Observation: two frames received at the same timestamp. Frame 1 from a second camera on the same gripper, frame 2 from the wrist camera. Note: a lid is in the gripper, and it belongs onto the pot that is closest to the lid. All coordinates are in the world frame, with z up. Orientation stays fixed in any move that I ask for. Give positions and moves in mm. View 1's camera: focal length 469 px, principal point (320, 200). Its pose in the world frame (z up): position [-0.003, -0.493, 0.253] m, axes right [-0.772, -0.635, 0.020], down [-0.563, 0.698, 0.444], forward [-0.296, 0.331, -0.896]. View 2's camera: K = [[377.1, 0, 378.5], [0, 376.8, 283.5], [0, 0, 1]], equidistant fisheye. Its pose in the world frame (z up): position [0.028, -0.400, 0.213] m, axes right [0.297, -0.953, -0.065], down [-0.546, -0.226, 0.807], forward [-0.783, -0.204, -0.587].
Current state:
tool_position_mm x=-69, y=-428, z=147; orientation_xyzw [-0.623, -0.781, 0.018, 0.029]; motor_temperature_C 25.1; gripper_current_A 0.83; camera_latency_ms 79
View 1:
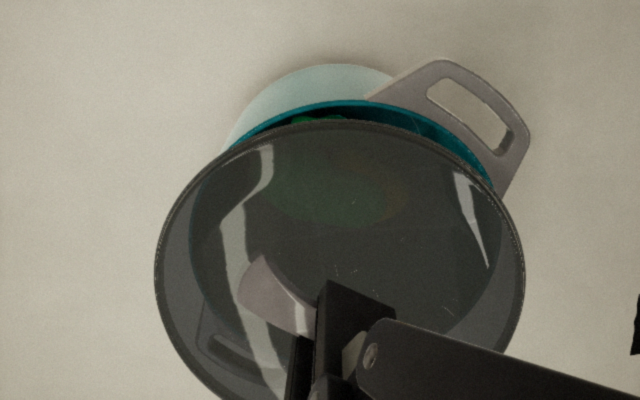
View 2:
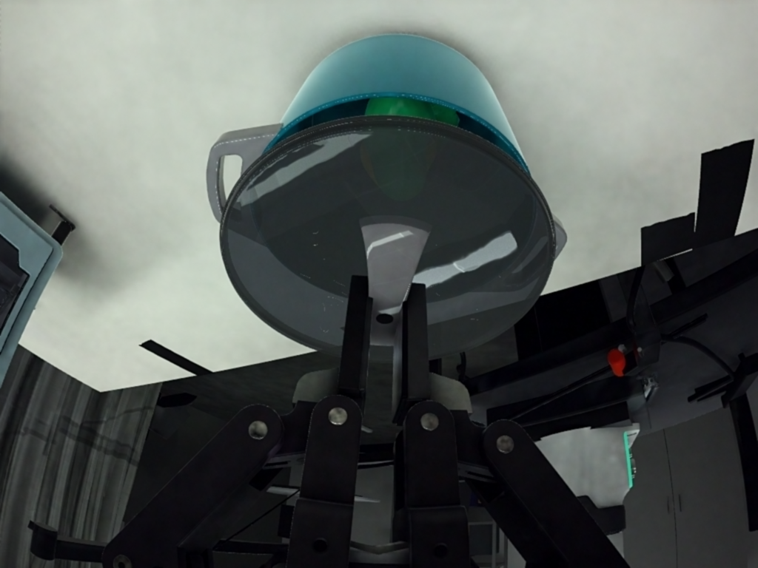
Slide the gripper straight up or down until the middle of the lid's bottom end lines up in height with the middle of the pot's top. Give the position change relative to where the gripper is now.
x=0, y=0, z=-25
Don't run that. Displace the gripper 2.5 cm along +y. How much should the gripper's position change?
x=0, y=25, z=0
